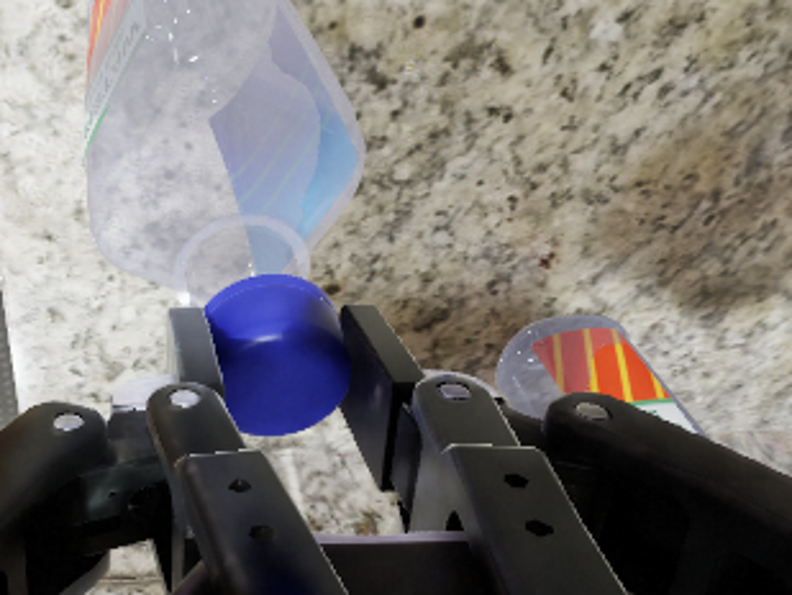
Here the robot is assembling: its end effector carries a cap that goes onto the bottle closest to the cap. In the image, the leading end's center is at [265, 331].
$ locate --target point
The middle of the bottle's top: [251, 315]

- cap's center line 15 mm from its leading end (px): [276, 379]
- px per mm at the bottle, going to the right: 4.6
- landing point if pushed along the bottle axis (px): [260, 312]
